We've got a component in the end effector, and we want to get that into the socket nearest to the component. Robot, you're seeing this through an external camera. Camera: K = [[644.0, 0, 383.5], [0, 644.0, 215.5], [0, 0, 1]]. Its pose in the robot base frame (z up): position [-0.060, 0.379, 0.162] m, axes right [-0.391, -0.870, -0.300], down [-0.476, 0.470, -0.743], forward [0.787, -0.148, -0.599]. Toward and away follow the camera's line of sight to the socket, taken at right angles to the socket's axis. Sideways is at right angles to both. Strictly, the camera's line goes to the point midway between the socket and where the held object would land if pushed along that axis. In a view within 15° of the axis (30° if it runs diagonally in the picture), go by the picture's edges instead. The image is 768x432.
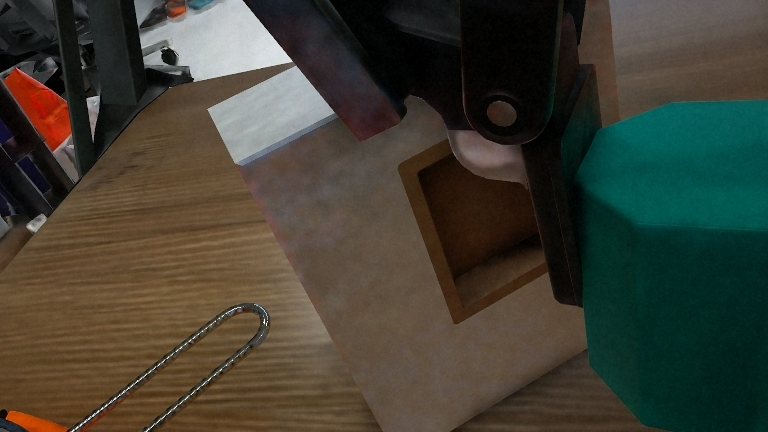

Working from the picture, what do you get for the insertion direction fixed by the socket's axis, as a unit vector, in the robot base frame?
[1.00, 0.00, 0.00]

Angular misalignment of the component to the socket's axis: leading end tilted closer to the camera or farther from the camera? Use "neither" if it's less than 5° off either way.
Farther

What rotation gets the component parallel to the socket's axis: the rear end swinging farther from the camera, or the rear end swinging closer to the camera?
Farther

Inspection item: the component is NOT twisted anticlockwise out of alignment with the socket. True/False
True

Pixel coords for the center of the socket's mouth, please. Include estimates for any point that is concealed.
(514, 206)

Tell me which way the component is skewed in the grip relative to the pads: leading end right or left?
Left

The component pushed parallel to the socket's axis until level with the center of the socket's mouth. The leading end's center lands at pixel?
(536, 146)

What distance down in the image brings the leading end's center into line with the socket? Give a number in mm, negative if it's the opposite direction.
13.7

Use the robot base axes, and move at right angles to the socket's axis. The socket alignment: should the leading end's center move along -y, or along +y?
+y

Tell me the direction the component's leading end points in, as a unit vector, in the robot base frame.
[0.99, -0.08, -0.10]

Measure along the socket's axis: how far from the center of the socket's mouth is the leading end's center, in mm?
32.2 mm

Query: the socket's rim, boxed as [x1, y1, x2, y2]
[416, 88, 594, 309]

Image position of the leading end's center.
(636, 213)

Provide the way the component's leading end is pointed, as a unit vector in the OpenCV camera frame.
[-0.29, -0.43, 0.85]

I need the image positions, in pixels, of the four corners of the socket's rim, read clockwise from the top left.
(416, 172), (573, 88), (594, 233), (463, 309)
